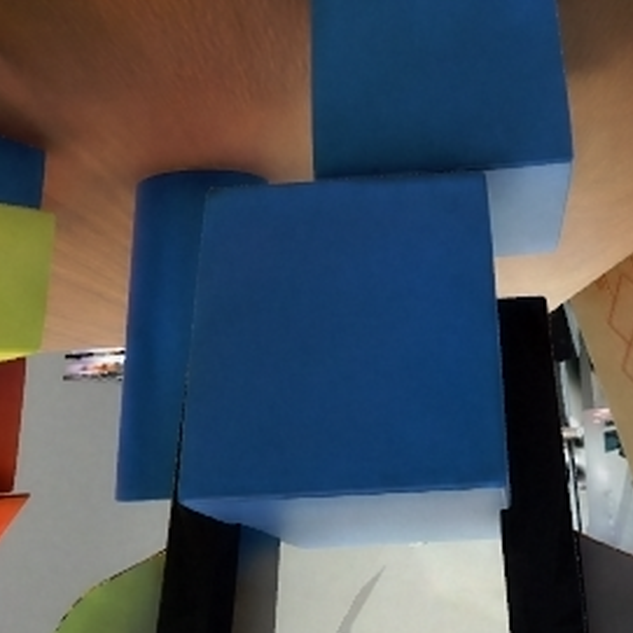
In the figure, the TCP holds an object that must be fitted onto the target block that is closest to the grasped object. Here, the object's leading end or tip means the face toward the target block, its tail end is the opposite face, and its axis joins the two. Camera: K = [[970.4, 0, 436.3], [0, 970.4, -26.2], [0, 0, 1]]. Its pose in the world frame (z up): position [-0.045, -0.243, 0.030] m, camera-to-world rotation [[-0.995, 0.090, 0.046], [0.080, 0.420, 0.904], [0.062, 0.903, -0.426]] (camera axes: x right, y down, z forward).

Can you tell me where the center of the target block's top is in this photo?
(459, 225)
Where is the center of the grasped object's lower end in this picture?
(378, 265)
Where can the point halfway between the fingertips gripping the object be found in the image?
(380, 327)
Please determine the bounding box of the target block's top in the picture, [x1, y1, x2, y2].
[307, 160, 579, 266]
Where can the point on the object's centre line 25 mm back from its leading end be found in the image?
(380, 485)
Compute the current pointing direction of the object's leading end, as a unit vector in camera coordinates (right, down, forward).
[-0.04, -0.83, 0.56]
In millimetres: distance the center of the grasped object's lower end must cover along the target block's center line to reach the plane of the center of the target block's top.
5 mm
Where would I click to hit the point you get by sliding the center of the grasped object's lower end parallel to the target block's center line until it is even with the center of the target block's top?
(377, 225)
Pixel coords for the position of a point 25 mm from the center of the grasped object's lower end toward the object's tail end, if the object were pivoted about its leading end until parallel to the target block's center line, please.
(386, 486)
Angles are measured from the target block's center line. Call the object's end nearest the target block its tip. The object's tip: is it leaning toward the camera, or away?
away
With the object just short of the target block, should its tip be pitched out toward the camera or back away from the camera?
Out toward the camera
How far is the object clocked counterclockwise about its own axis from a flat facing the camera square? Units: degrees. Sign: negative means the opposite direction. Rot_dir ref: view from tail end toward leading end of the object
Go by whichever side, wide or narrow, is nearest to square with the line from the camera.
7
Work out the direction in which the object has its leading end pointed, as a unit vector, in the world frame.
[-0.01, 0.15, -0.99]
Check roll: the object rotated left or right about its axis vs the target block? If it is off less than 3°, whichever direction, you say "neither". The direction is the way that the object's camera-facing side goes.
neither
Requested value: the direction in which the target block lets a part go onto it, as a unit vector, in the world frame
[0.00, 0.00, -1.00]
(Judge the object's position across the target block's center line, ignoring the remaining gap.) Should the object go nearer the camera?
No
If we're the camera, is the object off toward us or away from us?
toward us
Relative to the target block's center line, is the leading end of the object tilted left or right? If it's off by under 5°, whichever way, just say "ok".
ok
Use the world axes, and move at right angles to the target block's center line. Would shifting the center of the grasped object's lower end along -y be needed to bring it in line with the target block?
No
